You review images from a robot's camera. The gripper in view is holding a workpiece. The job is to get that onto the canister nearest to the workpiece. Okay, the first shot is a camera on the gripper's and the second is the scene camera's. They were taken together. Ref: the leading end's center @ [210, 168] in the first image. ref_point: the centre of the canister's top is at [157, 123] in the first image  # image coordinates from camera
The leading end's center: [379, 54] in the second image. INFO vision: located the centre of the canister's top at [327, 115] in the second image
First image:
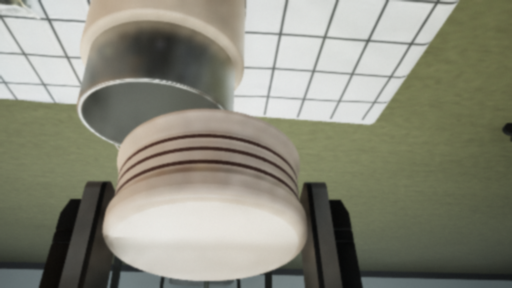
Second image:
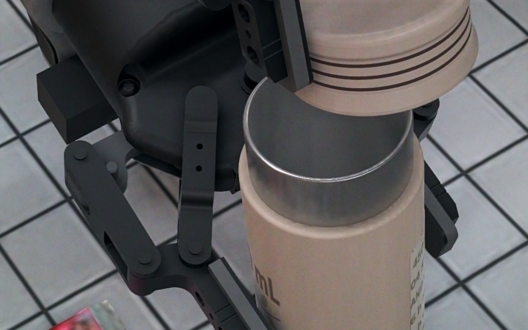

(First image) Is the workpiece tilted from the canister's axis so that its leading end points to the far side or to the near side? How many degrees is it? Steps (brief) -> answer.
If it were straight, the workpiece would be seen about 67° from end-on
It's seen about 55° from end-on
Its tail end leans 67 - 55 = 12° to the near side, so its leading end points to the far side
Answer: 12° to the far side
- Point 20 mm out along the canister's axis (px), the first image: [150, 172]
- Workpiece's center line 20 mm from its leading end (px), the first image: [208, 217]
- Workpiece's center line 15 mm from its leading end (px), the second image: [374, 17]
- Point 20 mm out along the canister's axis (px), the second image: [324, 74]
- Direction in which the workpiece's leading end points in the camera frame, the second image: [0.17, 0.76, 0.63]
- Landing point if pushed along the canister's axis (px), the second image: [380, 89]
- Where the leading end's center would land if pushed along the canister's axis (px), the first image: [213, 127]
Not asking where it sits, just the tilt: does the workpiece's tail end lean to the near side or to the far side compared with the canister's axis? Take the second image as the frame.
Far side
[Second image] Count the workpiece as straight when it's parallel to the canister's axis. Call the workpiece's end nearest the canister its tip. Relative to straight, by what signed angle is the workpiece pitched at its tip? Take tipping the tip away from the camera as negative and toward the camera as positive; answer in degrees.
+10°
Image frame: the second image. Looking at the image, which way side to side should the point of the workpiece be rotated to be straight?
Left
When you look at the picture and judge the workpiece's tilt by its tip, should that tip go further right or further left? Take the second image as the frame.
The tip should go further left.
